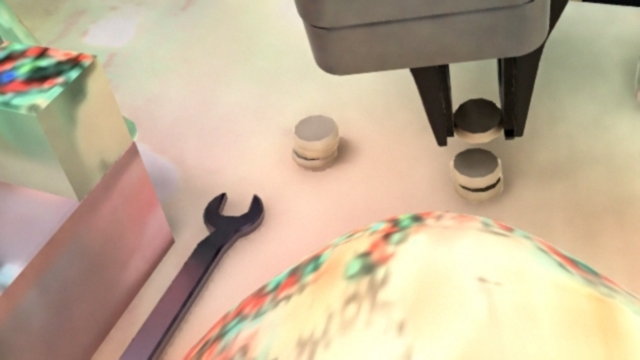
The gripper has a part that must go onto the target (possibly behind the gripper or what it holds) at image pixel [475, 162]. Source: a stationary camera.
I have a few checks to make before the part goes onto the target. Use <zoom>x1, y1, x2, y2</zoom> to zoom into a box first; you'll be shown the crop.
<zoom>420, 90, 530, 200</zoom>
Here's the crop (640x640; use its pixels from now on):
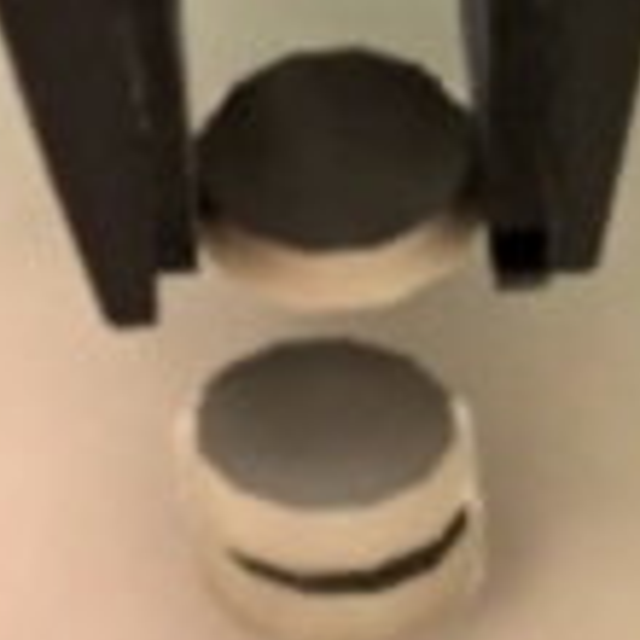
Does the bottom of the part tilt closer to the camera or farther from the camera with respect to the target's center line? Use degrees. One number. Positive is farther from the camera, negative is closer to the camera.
+11
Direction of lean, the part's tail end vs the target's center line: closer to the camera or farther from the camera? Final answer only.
closer
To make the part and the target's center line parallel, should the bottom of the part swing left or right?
left
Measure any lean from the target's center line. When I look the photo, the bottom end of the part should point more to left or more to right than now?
left
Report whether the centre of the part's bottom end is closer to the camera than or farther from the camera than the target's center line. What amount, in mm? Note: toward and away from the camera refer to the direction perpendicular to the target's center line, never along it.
4 mm farther
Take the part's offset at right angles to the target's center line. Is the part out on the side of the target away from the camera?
Yes
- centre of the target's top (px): (324, 423)
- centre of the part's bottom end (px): (337, 203)
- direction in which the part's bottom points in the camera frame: [0.21, 0.57, 0.79]
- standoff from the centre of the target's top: 13 mm
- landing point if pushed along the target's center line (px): (335, 375)
